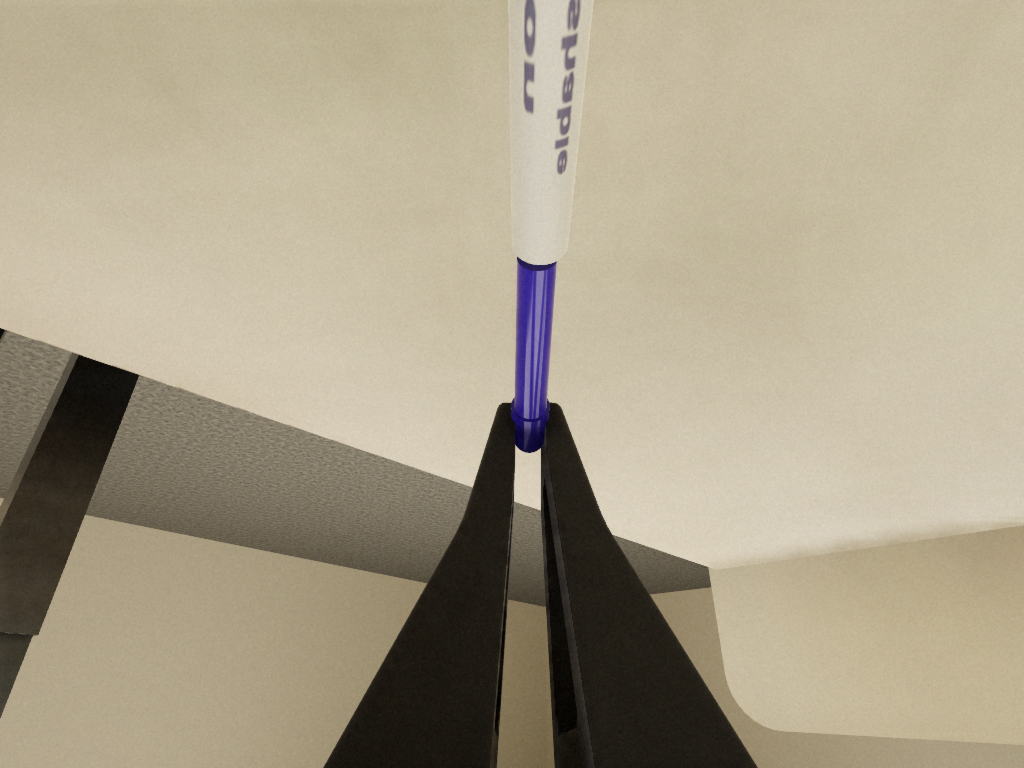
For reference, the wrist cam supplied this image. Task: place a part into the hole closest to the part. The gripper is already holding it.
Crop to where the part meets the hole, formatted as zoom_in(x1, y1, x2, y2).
zoom_in(450, 170, 700, 420)
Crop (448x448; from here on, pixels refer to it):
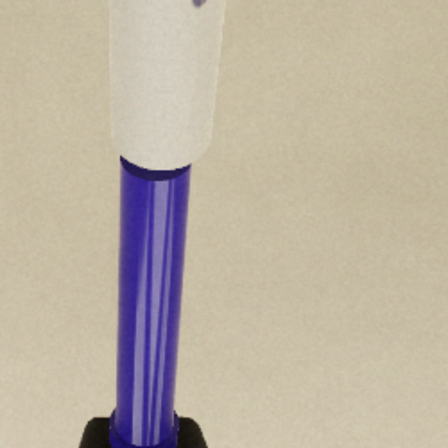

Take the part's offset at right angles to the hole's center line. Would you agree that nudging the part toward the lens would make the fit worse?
Yes

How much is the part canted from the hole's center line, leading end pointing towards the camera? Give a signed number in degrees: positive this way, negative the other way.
-9

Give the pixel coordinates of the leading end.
(156, 157)

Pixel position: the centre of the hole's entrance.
(161, 132)

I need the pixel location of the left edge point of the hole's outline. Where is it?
(119, 130)

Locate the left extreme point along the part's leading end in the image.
(119, 156)

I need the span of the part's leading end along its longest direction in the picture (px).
72 px

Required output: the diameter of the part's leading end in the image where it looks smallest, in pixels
45 px

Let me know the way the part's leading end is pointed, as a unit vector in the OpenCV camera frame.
[0.00, -0.63, -0.77]

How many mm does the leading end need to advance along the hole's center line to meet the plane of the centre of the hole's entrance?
2.3 mm

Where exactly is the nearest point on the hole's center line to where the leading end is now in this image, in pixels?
(160, 151)

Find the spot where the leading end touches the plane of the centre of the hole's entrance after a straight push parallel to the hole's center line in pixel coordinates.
(156, 138)
